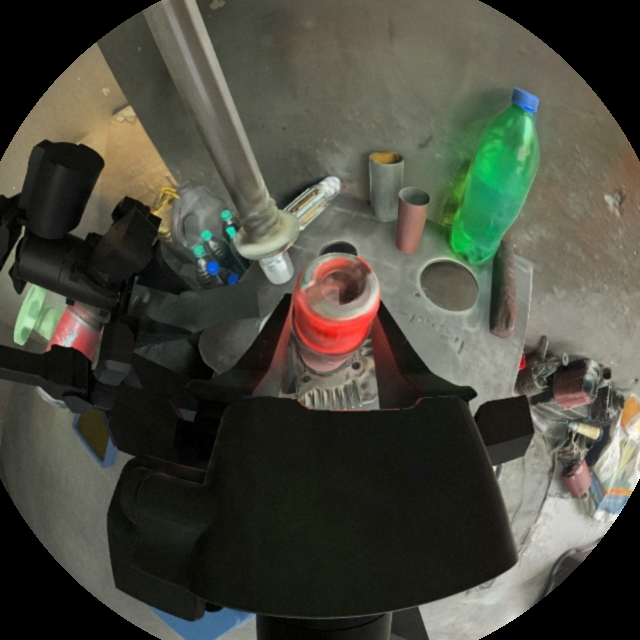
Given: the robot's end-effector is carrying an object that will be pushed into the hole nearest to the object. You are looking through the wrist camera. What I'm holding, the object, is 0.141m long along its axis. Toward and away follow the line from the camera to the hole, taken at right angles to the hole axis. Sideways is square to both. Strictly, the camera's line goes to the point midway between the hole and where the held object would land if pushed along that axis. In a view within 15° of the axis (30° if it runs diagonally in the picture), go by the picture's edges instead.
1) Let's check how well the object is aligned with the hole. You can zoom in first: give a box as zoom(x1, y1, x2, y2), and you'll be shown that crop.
zoom(160, 190, 390, 420)
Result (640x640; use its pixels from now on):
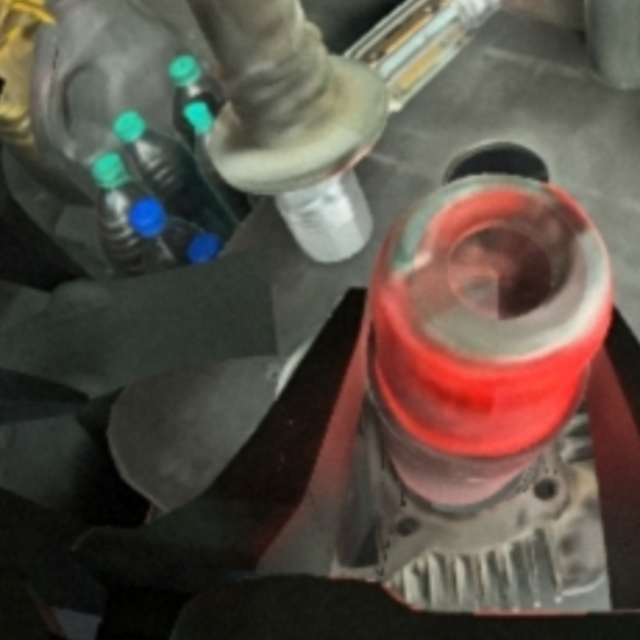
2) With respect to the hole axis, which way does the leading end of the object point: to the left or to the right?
left
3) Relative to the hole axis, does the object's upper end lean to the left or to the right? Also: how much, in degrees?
right, 7 deg
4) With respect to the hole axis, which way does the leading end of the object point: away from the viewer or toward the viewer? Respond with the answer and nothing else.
away
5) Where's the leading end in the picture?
(456, 437)
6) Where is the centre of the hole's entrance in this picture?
(461, 447)
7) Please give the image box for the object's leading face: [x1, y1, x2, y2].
[388, 372, 523, 505]
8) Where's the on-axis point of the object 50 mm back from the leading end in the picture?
(465, 404)
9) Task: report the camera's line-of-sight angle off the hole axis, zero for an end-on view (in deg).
20 deg
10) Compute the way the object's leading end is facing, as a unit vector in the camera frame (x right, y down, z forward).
[-0.03, 0.29, 0.96]
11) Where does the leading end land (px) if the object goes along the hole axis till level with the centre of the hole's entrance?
(461, 449)
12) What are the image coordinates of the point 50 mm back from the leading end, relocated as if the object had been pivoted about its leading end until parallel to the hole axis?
(430, 379)
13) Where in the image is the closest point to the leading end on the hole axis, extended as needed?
(456, 436)
